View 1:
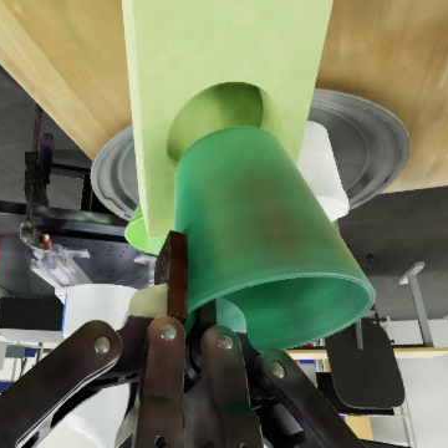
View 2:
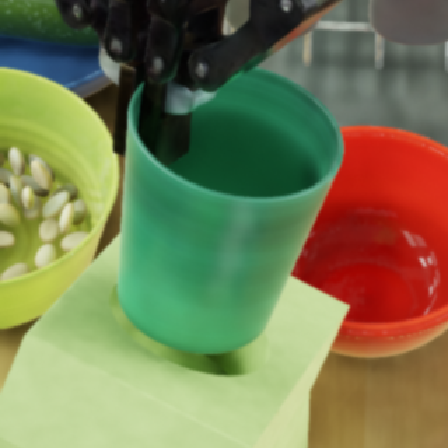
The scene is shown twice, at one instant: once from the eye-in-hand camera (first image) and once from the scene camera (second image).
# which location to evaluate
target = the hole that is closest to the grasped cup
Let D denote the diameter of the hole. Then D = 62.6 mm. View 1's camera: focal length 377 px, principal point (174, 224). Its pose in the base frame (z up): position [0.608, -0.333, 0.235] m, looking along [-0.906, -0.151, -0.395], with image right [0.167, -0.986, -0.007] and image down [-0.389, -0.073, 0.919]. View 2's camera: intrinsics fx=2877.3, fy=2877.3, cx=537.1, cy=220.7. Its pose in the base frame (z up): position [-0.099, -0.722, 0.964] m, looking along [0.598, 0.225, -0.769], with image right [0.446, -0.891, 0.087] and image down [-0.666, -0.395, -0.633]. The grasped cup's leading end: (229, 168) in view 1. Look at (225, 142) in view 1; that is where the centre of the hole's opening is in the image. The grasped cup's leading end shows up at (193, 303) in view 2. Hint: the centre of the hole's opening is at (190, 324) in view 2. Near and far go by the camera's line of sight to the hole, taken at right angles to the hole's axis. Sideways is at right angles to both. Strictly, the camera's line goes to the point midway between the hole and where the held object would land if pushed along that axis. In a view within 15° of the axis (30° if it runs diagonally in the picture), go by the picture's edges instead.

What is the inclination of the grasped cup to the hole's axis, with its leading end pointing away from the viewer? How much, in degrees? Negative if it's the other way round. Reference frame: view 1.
-9.4
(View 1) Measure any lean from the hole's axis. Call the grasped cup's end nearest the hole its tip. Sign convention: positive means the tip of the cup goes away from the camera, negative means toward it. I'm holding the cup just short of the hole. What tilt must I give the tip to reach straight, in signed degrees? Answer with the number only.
9.4
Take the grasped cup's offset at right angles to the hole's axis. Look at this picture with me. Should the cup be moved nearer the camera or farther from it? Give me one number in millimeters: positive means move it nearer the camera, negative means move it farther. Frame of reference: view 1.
+6.1 mm
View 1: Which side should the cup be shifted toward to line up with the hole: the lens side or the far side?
the lens side
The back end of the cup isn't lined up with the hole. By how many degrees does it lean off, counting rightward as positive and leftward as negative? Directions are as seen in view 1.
-12.3°
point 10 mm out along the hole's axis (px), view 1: (231, 151)
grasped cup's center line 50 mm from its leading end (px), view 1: (251, 250)
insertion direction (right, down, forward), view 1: [-0.20, -0.62, 0.76]
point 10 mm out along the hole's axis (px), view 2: (200, 302)
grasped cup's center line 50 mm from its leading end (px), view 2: (219, 199)
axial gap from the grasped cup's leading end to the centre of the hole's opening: 12.6 mm
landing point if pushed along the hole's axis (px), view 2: (180, 331)
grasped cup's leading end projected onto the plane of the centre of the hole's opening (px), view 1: (222, 156)
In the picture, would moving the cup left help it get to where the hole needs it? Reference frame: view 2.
No
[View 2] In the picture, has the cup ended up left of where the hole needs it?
Yes
